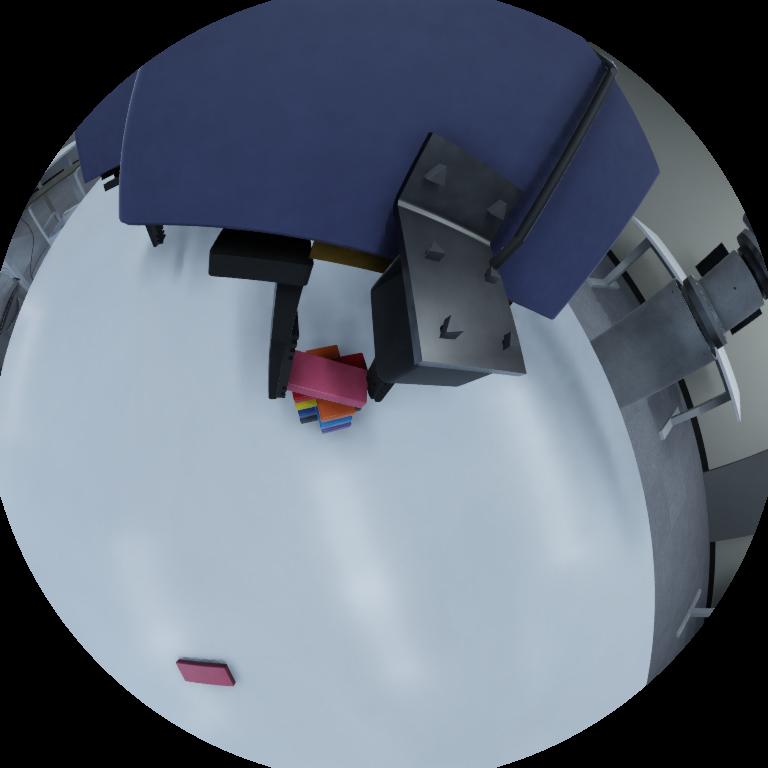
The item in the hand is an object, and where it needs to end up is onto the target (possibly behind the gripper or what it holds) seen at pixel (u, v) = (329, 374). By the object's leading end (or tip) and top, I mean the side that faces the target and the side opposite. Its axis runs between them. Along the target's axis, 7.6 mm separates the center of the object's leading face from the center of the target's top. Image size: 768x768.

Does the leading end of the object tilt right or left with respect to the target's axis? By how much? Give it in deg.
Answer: left, 14°

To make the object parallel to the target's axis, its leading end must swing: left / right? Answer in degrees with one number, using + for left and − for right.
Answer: -14

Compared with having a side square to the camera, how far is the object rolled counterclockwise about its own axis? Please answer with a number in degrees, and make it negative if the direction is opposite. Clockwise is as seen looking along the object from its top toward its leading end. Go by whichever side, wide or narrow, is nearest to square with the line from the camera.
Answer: 18

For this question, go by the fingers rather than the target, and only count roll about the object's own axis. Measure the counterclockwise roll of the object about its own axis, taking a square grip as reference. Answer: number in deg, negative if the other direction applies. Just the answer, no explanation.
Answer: -13

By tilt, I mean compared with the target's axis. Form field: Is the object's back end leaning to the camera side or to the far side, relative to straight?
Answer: The back end leans 5° to the far side.

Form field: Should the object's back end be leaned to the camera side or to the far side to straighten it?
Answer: The back end should be leaned 5° to the camera side.

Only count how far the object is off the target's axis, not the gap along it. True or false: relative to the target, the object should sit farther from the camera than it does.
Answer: True

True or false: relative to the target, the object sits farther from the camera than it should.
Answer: False

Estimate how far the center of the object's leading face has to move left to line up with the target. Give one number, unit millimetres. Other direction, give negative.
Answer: -2.9

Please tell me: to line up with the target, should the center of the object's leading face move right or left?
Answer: right

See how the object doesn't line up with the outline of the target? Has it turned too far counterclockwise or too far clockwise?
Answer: clockwise

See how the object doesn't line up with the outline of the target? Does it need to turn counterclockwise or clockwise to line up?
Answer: counterclockwise

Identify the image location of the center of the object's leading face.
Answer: [323, 381]

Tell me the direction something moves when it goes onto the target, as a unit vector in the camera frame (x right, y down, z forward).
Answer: [-0.20, 0.38, 0.90]

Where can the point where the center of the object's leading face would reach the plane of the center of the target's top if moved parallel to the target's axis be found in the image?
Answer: [323, 387]
